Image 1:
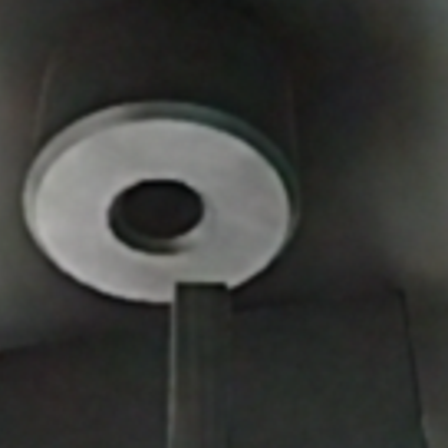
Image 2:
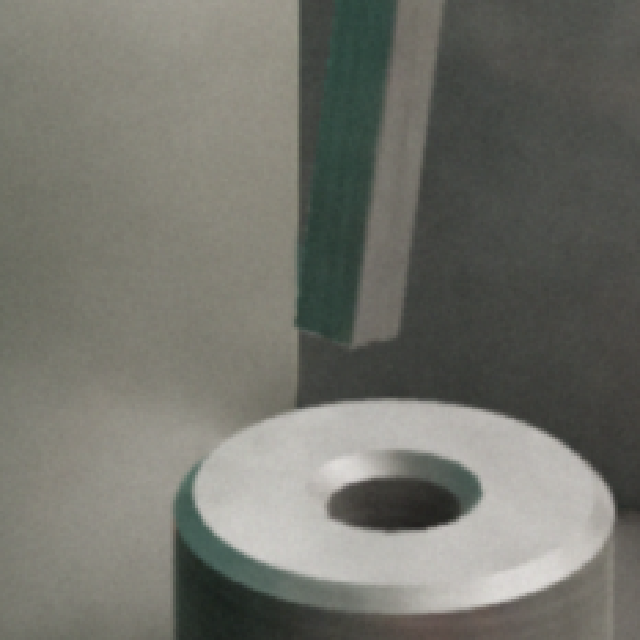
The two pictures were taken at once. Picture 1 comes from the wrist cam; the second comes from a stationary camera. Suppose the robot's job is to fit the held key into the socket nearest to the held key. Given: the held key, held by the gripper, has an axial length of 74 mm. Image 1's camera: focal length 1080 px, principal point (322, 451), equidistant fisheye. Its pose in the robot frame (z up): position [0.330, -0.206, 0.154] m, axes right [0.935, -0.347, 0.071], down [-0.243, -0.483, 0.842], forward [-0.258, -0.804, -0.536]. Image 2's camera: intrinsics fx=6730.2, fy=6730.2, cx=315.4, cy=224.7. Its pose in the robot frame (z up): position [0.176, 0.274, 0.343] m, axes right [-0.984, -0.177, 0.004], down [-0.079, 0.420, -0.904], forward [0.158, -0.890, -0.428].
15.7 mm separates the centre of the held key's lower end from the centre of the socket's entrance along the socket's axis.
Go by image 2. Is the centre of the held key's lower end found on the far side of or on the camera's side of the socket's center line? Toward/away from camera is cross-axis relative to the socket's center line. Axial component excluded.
Far side

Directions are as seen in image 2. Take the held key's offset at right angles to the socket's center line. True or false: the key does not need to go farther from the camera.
True

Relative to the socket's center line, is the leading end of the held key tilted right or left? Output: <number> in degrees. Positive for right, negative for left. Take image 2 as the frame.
-7

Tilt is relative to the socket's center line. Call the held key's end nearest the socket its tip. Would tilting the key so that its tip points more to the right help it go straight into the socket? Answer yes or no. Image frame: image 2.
yes

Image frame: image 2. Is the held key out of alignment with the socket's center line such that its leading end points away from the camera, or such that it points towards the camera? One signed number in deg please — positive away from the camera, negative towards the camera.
-9

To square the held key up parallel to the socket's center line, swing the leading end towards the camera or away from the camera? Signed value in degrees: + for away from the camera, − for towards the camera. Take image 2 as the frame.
9

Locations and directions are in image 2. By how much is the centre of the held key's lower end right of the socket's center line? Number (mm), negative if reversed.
-4.9

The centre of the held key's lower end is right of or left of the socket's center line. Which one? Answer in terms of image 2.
Left
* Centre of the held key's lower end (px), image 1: (199, 293)
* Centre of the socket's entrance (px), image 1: (161, 218)
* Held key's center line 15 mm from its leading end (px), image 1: (199, 385)
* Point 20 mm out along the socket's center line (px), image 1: (158, 315)
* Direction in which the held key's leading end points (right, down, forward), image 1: [-0.04, -0.93, 0.36]
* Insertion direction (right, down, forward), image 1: [-0.07, -0.84, 0.54]
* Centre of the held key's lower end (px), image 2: (345, 333)
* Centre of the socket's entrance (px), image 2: (394, 490)
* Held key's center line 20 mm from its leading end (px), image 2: (371, 140)
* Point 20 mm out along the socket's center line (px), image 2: (395, 310)
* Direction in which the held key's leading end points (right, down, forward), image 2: [-0.13, 0.95, 0.28]
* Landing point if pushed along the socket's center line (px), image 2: (344, 474)
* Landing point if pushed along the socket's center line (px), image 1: (199, 217)
